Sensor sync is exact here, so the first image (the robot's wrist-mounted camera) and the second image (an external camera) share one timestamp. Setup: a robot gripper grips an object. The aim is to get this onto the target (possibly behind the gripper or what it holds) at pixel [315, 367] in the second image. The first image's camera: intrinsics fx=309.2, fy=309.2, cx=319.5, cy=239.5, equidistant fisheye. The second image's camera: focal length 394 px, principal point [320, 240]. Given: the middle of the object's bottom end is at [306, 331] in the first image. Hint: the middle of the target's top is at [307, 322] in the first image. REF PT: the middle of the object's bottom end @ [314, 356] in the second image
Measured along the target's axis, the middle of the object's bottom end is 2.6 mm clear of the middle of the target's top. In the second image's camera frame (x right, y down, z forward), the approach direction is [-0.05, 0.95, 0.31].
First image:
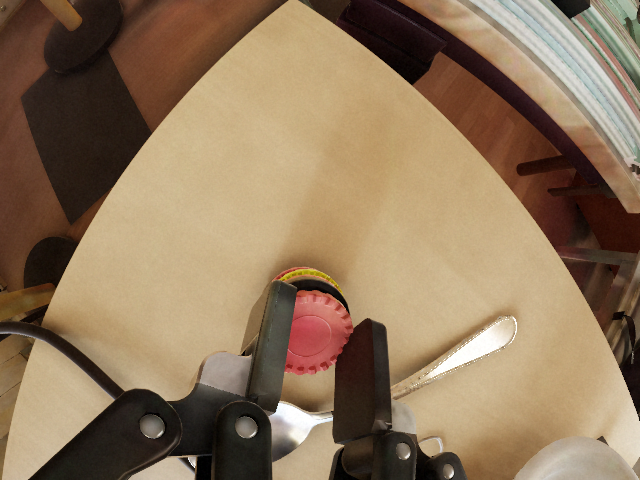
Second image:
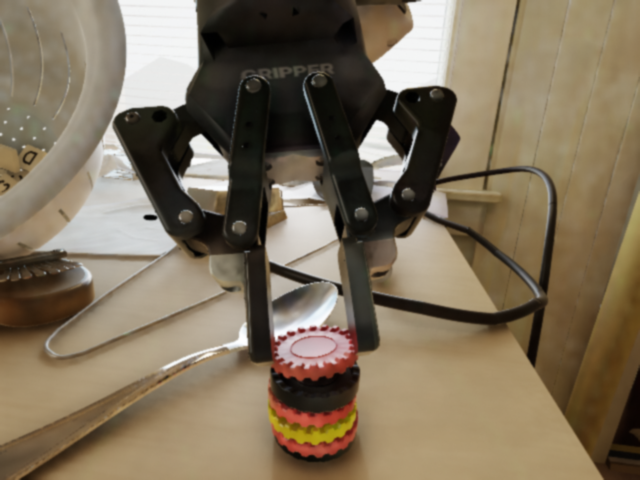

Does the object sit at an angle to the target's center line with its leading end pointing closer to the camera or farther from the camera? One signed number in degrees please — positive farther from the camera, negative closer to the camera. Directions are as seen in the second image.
-6
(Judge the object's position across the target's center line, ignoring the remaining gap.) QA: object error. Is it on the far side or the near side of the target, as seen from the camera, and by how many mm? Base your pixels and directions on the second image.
Far side, 3 mm
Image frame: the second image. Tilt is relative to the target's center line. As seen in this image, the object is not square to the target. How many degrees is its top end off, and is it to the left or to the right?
7 degrees, to the left
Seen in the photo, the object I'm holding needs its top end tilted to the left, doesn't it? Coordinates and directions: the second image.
No
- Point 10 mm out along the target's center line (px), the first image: [311, 331]
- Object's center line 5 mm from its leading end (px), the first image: [308, 338]
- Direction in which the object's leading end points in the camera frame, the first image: [-0.21, -0.21, 0.96]
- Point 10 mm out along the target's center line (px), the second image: [316, 342]
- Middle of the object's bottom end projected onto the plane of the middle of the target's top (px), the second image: [314, 362]
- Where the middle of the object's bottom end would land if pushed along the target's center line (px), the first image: [305, 328]
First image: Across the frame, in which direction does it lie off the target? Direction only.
left
